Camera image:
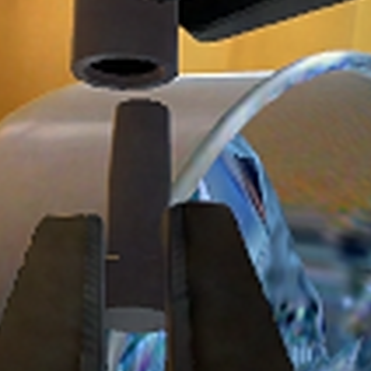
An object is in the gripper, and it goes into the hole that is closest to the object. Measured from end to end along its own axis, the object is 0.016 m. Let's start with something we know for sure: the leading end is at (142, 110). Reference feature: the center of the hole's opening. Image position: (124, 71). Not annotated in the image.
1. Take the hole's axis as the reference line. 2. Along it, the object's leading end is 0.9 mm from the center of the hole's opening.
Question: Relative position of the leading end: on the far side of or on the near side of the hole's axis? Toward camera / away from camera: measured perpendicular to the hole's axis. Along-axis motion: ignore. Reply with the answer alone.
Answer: far side
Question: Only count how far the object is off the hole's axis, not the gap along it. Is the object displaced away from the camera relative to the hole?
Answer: Yes
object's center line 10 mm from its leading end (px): (137, 236)
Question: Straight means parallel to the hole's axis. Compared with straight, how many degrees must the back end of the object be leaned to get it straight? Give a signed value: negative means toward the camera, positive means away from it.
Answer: +5°
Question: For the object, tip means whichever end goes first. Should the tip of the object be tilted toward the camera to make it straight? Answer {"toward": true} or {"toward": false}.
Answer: {"toward": true}
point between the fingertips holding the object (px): (133, 256)
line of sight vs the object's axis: 67°
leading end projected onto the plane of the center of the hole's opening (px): (142, 98)
